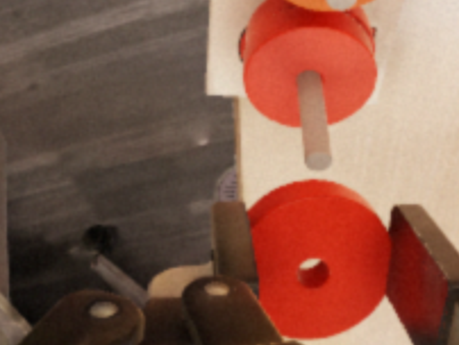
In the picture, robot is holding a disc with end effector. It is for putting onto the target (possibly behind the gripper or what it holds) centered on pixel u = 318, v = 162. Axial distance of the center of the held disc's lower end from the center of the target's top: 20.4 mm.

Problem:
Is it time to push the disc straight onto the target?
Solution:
No. Tilt the disc's back end 8° left and 26° farther from the camera, pivoting on its leading end. Move the disc 4.7 mm right and 8.3 mm closer to the camera. Then push it straight on.
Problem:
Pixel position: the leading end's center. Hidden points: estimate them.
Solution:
x=308, y=251
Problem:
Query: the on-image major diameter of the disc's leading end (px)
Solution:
156
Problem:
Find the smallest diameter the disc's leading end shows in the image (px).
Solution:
137
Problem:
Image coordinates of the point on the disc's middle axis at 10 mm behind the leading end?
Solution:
x=316, y=271
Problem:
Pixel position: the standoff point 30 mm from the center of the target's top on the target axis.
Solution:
x=330, y=262
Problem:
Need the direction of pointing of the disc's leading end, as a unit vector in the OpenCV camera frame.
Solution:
[-0.09, -0.45, 0.89]
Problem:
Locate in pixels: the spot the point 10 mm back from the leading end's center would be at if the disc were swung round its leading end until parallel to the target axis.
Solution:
x=311, y=286
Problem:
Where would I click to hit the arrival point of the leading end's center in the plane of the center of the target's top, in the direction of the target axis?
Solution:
x=302, y=187
